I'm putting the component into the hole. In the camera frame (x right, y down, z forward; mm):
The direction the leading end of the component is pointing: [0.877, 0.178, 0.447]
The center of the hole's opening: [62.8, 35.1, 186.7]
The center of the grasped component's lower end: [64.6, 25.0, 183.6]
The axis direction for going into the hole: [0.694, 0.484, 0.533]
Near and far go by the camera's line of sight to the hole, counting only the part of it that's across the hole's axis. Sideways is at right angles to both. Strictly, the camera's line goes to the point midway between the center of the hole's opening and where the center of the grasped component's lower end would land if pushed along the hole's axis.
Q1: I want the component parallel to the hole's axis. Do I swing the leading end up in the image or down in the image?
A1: Down
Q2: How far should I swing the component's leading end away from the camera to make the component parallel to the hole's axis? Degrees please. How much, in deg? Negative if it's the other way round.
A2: 1
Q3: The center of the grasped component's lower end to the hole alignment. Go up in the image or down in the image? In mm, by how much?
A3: 9 mm down
